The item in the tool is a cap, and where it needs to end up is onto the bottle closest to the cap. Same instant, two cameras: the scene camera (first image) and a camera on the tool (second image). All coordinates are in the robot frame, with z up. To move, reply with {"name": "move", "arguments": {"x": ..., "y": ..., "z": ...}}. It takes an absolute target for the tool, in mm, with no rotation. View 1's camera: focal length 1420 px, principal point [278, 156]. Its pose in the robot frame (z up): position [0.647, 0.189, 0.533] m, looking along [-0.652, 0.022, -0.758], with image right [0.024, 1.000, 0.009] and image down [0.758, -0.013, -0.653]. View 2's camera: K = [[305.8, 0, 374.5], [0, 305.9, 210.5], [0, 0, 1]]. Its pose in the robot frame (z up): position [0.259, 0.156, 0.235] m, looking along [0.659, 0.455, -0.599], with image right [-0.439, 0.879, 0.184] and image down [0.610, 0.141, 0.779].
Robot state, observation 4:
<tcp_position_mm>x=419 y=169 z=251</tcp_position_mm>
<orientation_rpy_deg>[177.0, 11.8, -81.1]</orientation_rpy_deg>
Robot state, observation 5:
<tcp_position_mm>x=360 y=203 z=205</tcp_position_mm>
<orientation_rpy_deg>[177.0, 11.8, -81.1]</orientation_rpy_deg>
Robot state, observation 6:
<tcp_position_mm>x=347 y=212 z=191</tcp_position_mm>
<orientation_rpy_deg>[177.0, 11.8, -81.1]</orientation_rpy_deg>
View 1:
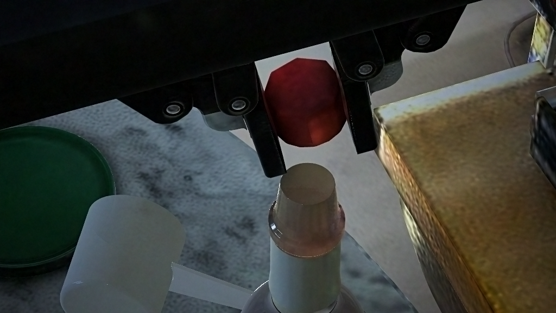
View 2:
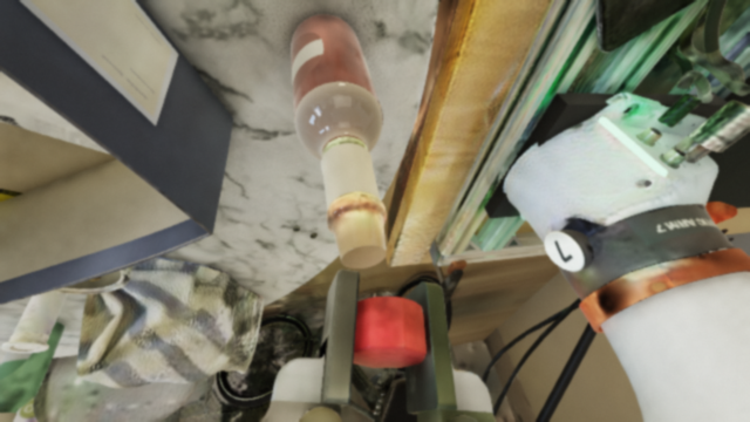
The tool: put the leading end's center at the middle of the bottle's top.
{"name": "move", "arguments": {"x": 354, "y": 212, "z": 166}}
